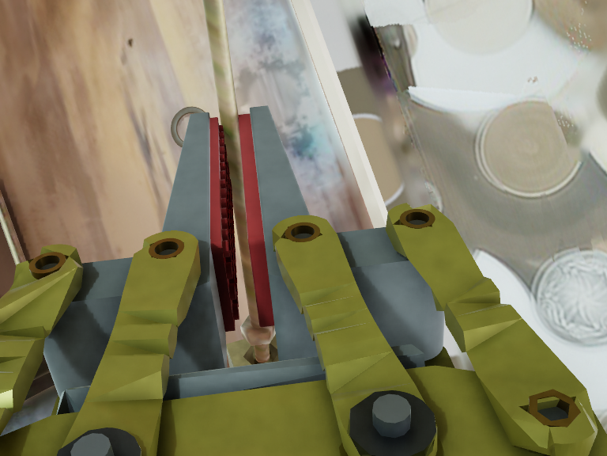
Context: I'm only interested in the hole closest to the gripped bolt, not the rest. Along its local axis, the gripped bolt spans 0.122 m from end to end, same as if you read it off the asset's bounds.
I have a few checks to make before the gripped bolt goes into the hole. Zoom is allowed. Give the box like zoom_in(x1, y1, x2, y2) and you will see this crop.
zoom_in(150, 230, 330, 410)
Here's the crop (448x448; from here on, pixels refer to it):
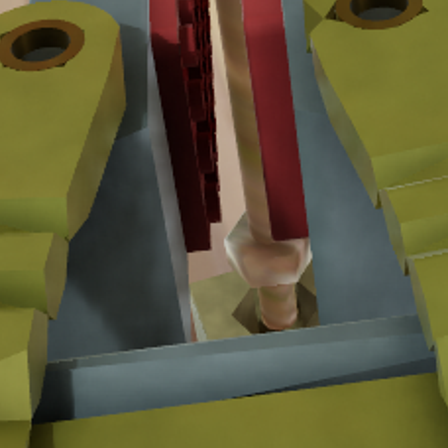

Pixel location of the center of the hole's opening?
(276, 308)

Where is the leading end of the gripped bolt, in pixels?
(280, 316)

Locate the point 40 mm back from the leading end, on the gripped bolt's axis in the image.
(245, 70)

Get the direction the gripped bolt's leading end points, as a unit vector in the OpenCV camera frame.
[0.06, 0.80, 0.60]

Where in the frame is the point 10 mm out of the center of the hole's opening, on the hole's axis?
(266, 246)

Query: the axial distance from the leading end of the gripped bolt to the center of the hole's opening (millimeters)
1.4 mm

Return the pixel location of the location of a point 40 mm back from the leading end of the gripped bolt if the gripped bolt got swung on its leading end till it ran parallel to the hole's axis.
(237, 49)

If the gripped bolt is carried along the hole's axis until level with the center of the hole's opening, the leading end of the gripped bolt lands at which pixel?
(281, 325)

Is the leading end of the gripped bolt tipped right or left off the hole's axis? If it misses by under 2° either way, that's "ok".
ok

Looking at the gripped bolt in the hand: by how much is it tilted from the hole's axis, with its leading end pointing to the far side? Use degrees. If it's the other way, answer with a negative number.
6

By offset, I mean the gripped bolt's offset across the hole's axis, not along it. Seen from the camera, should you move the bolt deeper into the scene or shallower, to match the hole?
Deeper
